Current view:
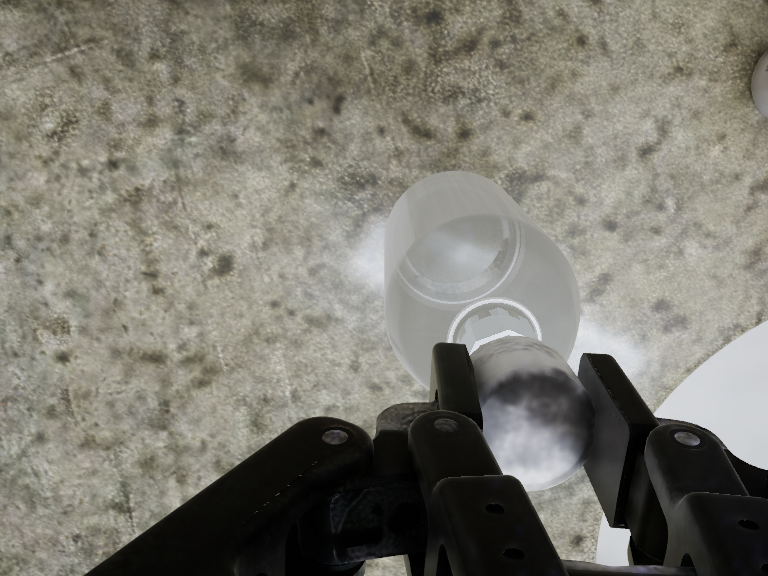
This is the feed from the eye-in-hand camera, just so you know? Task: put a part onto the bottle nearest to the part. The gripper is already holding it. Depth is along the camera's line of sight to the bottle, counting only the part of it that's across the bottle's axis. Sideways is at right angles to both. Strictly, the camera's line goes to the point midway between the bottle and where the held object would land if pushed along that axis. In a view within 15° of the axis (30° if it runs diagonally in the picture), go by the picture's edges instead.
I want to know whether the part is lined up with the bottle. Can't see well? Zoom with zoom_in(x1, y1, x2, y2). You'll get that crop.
zoom_in(370, 220, 630, 480)
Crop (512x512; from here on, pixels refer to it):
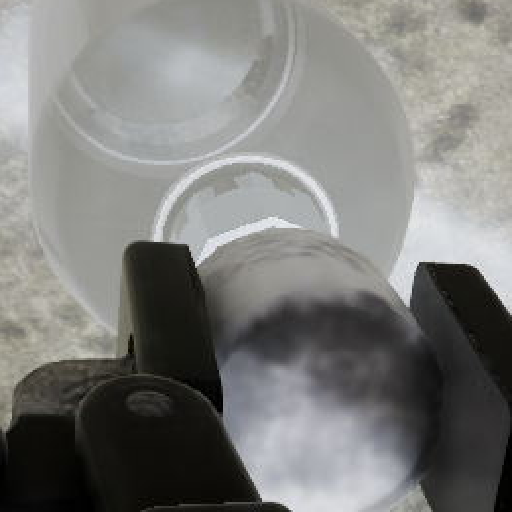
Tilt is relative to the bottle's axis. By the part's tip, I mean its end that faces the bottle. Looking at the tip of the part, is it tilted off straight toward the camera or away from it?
Away
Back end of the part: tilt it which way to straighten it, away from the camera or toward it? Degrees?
Away from the camera, 3°
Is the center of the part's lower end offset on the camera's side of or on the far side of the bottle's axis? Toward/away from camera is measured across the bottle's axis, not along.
camera's side
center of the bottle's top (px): (267, 299)
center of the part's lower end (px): (284, 342)
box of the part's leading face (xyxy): [164, 228, 403, 453]
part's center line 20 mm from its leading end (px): (313, 411)
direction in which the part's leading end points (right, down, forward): [0.01, -0.22, 0.97]
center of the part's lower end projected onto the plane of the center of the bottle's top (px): (259, 281)
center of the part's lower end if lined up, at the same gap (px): (292, 362)
